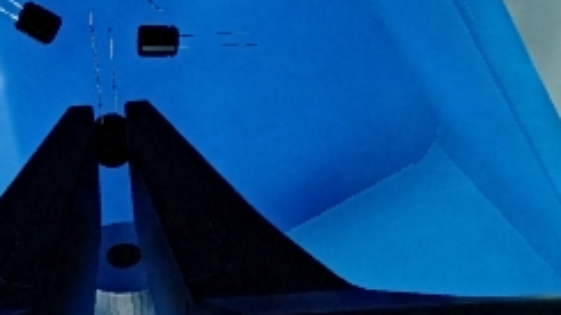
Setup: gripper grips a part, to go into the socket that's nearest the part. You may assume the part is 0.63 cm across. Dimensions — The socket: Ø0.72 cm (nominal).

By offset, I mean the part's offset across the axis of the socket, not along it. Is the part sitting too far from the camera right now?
No
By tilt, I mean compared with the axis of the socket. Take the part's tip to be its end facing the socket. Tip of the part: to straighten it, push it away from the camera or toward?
Toward
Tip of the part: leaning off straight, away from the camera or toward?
Away
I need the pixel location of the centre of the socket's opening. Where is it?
(124, 255)
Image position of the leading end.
(113, 158)
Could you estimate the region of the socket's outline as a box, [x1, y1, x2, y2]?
[105, 243, 141, 267]
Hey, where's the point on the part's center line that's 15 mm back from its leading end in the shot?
(106, 87)
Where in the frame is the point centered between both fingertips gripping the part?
(105, 129)
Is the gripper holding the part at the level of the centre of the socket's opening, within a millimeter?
No
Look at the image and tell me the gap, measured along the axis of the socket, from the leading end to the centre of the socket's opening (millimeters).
25.3 mm
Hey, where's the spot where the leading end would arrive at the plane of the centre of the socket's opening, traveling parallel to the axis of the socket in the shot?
(125, 262)
